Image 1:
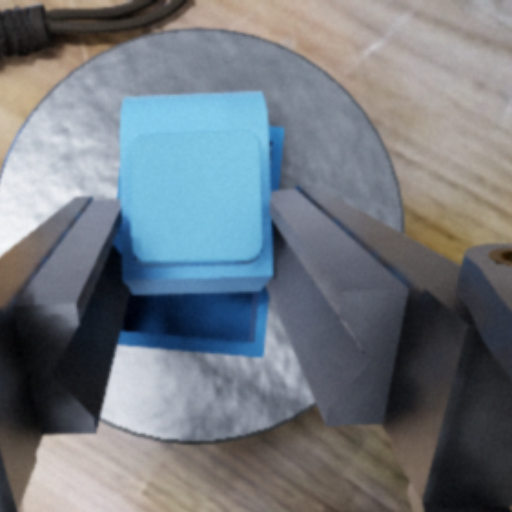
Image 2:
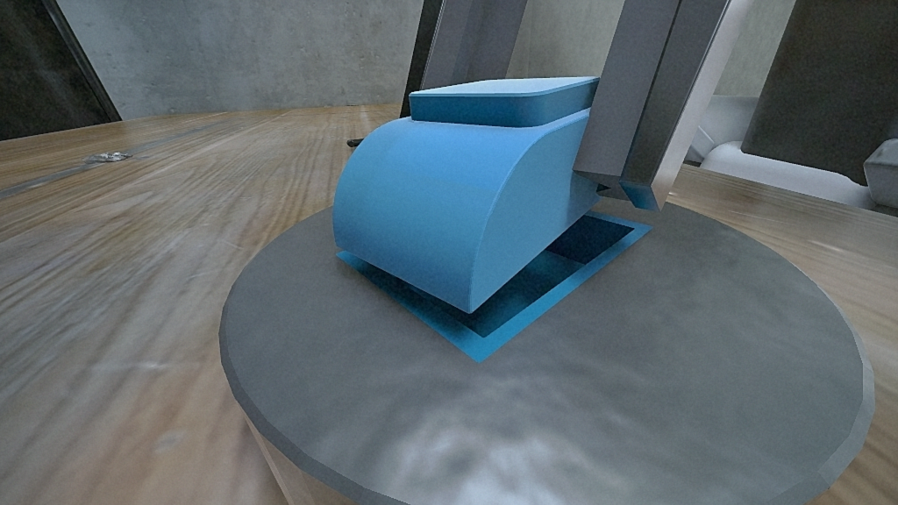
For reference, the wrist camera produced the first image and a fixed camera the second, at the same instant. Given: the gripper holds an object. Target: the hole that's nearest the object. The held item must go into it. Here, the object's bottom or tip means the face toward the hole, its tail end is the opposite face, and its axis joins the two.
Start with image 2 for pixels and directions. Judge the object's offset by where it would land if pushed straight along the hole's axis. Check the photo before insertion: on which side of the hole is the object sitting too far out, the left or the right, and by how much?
The left, 5 mm

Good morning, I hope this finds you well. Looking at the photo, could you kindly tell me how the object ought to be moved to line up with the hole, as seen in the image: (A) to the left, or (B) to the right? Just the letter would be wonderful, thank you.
B

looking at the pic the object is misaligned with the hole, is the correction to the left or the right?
to the right

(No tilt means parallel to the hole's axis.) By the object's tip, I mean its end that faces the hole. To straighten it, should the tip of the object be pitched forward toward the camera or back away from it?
The tip should be pitched forward toward the camera.

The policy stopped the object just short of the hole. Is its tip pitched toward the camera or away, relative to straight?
Its tip is pitched away from the camera.

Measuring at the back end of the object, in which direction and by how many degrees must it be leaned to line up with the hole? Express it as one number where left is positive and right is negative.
-2°

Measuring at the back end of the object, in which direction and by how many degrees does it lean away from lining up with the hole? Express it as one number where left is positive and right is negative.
+2°

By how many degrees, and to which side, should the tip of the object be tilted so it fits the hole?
2° to the left

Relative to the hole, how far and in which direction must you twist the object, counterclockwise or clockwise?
Twist it 6° clockwise.

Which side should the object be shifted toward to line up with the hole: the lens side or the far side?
the far side
